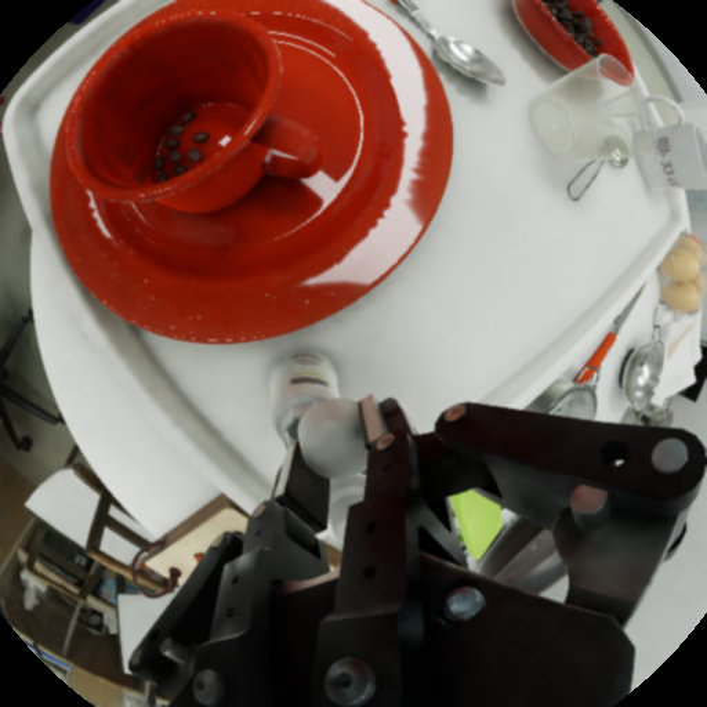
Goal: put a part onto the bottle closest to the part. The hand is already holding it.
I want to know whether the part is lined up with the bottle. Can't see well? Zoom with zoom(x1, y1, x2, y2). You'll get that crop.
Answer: zoom(270, 330, 460, 520)
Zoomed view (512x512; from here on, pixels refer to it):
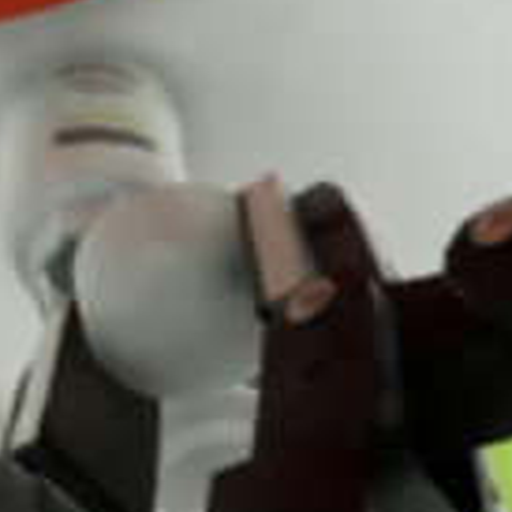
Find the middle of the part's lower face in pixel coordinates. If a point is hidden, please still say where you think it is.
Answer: (179, 272)
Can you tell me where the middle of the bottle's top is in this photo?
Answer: (107, 288)
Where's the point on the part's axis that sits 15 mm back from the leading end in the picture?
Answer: (190, 335)
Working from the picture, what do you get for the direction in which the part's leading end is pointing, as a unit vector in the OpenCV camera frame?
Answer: [-0.15, -0.38, 0.91]
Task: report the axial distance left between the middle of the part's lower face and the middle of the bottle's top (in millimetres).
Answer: 11 mm
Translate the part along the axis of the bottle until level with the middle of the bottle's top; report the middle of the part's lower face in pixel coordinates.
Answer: (169, 237)
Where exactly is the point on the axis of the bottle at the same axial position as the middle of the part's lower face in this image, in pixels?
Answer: (112, 325)
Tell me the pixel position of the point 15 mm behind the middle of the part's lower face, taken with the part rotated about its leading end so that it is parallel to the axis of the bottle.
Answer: (195, 328)
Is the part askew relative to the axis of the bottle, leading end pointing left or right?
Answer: right
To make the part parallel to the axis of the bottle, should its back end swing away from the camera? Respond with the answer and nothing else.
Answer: no
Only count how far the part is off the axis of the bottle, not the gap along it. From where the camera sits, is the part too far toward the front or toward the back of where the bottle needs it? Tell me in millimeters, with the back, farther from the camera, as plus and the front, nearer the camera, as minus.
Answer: -8 mm
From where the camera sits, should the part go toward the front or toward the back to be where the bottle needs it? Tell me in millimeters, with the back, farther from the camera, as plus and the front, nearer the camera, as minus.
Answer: +8 mm
